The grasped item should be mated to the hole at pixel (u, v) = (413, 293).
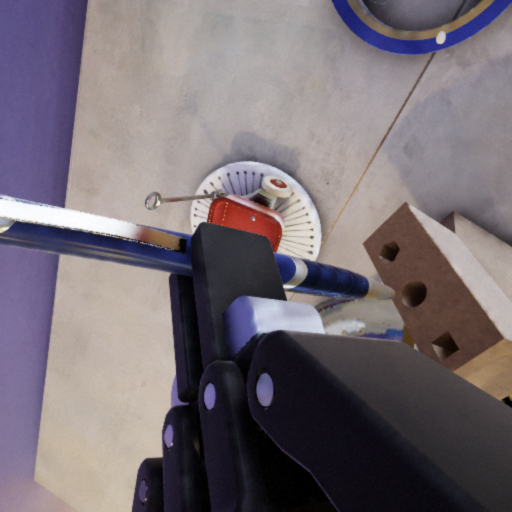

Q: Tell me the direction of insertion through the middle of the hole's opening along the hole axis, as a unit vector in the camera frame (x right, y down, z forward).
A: [0.81, 0.34, 0.48]
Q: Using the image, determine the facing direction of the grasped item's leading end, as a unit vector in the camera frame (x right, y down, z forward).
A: [0.86, 0.17, 0.48]
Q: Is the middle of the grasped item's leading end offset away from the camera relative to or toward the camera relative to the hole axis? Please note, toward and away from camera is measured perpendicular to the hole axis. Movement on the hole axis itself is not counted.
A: toward
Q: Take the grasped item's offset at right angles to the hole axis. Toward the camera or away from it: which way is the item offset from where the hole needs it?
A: Toward
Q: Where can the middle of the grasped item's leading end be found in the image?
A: (392, 293)
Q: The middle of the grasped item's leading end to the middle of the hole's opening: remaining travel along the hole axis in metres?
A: 0.0331 m
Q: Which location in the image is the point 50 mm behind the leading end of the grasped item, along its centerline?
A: (275, 271)
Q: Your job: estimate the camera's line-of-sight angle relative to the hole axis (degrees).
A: 40 degrees
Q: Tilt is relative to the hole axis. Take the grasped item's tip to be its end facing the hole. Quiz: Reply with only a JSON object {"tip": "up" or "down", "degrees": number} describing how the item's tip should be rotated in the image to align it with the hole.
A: {"tip": "down", "degrees": 10}
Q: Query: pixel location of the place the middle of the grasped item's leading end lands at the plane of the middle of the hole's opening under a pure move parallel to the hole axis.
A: (446, 318)
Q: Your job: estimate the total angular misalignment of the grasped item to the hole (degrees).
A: 10 degrees
